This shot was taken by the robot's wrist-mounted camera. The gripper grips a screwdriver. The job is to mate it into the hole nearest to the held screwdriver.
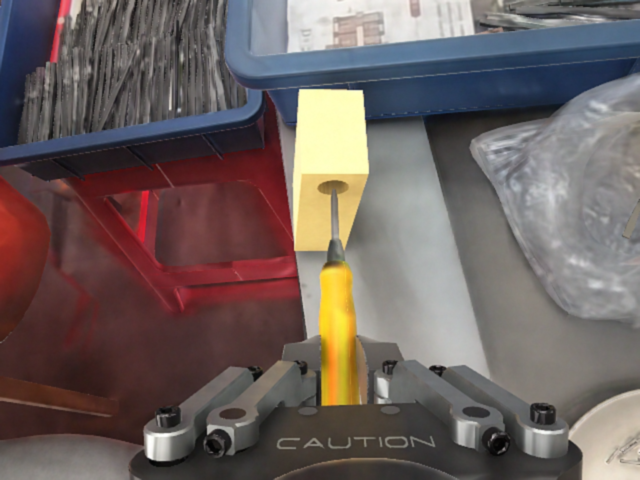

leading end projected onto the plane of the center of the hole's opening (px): (333, 186)
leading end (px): (334, 189)
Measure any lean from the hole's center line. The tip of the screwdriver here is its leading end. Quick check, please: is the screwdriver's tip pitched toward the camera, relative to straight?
No
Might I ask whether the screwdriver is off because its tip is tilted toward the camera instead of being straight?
No
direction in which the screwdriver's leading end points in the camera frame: [-0.01, -0.90, 0.44]
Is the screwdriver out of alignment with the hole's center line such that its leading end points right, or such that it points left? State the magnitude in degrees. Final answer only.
right, 1°
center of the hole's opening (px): (333, 187)
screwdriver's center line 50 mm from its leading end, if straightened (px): (339, 294)
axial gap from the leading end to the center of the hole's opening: 1.4 mm
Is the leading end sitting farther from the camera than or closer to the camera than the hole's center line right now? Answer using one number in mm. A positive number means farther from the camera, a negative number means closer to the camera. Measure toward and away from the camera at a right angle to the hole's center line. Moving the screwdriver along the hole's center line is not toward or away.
-0.9
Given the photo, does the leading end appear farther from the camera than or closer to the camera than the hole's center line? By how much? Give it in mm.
closer, 0.9 mm
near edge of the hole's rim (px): (332, 180)
